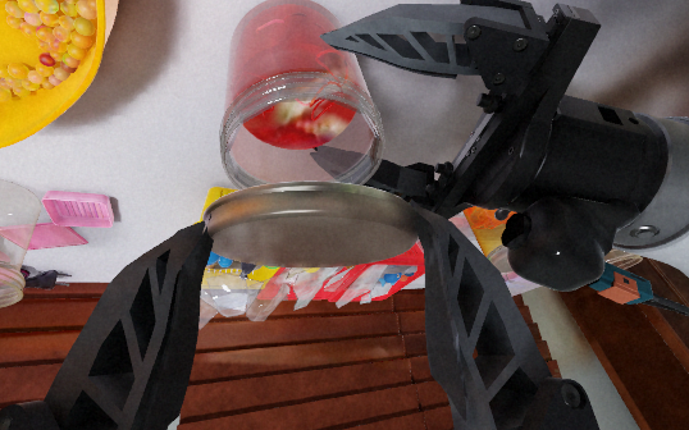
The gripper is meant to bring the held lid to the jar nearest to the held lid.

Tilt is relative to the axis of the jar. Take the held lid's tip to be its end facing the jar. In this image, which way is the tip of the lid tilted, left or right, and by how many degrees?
Right, 8 degrees
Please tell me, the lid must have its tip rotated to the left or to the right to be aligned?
To the left.
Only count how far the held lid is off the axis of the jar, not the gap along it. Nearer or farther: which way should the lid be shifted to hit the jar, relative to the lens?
Farther
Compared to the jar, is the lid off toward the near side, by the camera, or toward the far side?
Toward the near side, 5 mm.
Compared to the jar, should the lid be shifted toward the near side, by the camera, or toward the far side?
Toward the far side, 5 mm.
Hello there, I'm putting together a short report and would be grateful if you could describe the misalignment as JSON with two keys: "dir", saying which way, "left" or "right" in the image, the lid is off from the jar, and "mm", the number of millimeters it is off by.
{"dir": "left", "mm": 1}
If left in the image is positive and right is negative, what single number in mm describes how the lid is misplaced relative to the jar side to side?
+1 mm
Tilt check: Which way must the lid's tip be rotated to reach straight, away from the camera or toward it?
The tip must be rotated 11° away from the camera.
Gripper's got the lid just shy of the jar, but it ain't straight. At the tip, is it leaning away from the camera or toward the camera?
Toward
